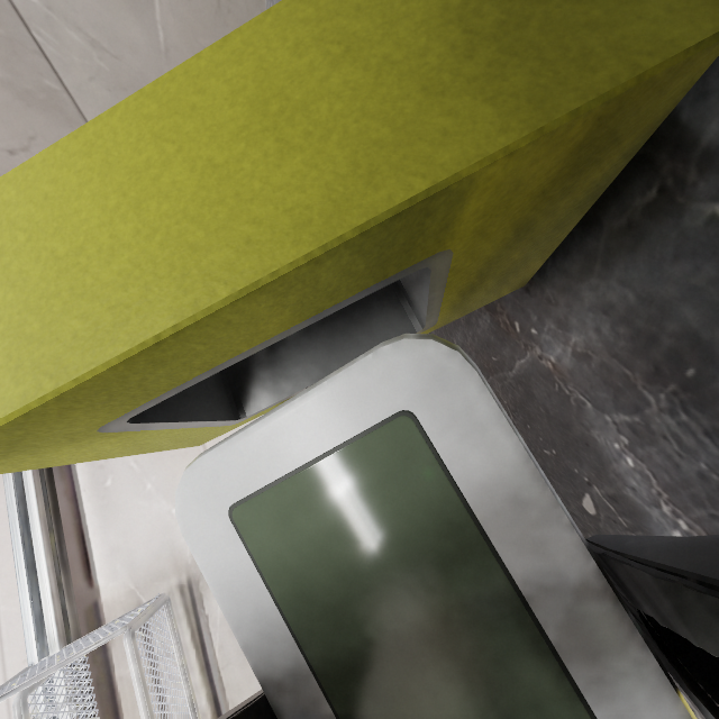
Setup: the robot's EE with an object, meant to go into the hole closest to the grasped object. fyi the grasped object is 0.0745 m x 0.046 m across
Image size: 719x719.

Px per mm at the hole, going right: 3.6
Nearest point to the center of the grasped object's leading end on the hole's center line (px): (316, 389)
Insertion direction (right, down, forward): [-0.41, -0.88, 0.24]
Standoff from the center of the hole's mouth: 7 mm
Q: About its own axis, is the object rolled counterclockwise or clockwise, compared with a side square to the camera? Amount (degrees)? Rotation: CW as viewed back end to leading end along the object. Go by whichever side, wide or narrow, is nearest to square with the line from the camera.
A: Counterclockwise, 20°
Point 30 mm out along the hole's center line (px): (349, 467)
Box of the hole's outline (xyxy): [117, 262, 432, 424]
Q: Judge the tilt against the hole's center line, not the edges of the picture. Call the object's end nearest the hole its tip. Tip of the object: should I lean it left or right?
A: Right.
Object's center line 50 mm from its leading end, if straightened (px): (394, 579)
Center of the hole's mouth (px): (306, 365)
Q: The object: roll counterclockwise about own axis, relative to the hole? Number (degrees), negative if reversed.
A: +6
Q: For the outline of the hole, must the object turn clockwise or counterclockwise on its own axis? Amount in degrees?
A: Clockwise, 6°
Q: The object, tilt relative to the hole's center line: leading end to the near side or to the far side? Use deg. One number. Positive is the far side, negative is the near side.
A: -9
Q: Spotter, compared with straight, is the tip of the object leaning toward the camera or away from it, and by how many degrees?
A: Toward the camera, 9°
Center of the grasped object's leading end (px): (315, 389)
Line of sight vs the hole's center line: 73°
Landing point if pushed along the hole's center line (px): (305, 365)
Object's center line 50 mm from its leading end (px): (409, 551)
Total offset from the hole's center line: 0 mm
